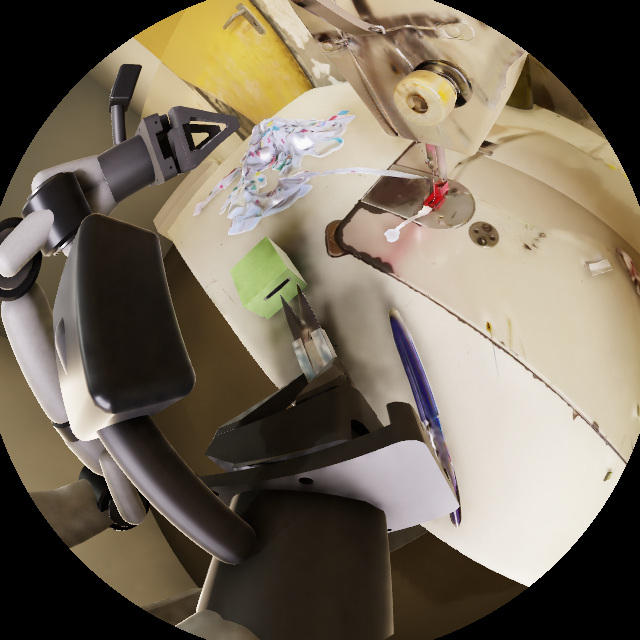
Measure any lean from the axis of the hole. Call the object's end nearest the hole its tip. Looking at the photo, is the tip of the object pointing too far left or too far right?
It's pointing too far right.

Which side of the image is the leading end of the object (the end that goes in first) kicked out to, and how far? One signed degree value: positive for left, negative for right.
-7.2°

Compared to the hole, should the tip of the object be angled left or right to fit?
Left.

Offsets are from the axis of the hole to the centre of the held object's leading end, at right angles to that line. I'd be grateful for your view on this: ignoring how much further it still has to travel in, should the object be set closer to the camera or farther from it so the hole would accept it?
farther

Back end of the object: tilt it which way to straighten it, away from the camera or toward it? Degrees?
Toward the camera, 11.1°

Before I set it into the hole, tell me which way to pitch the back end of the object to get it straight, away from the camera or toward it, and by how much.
Toward the camera by 11.1°

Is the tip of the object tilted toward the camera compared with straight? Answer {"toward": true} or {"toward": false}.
{"toward": true}

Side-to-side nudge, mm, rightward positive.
-8 mm

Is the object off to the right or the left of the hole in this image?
The right

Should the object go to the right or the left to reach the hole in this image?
The left
